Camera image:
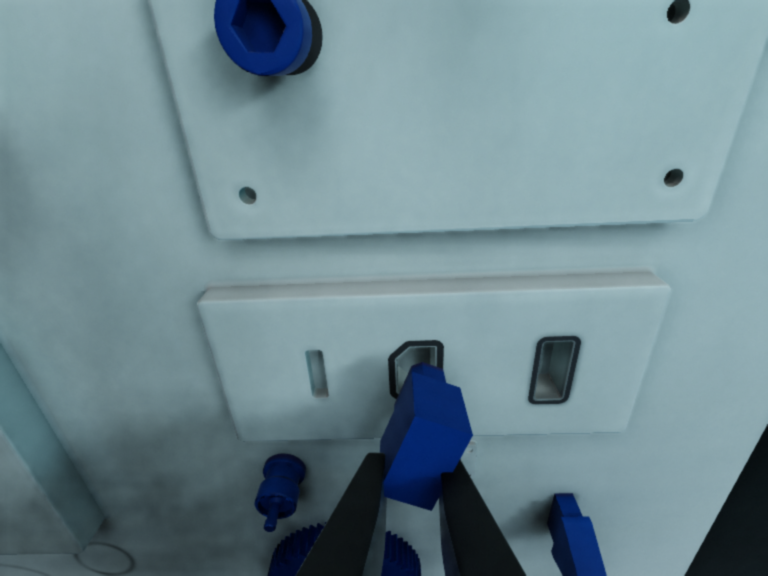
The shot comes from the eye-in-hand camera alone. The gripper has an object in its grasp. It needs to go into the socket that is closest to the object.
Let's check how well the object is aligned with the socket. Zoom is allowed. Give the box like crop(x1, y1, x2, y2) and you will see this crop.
crop(290, 320, 500, 530)
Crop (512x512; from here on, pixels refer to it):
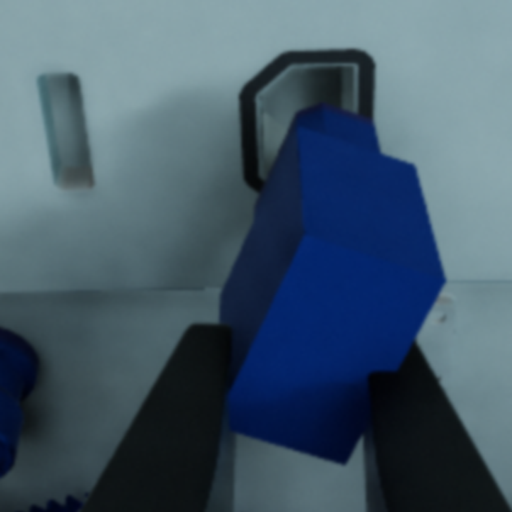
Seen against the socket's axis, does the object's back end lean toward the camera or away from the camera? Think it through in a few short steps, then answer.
If it were straight, the object would be seen about 42° from end-on
It's seen about 34° from end-on
Its back end leans 42 - 34 = 8° toward the camera, so its leading end points away from the camera
Answer: toward
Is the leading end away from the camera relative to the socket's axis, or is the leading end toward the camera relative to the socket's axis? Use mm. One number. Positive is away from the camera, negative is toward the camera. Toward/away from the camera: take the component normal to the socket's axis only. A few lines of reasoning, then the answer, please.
Leading end at (309, 171), socket at (307, 136)
Gap along the axis ≈ 5.4 mm
Pushed straight in, it lands at (306, 138)
Its miss has a component of 1.6 px away from the camera
Scale that way ≈ 6.97 px/mm
Offset = 1.6 / 6.97 = 0.2 mm
Answer: 0.2
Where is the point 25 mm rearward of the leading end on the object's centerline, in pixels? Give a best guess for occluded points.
(325, 345)
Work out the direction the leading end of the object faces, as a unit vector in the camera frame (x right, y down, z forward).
[0.02, -0.34, 0.94]
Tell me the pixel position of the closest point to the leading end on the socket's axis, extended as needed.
(310, 169)
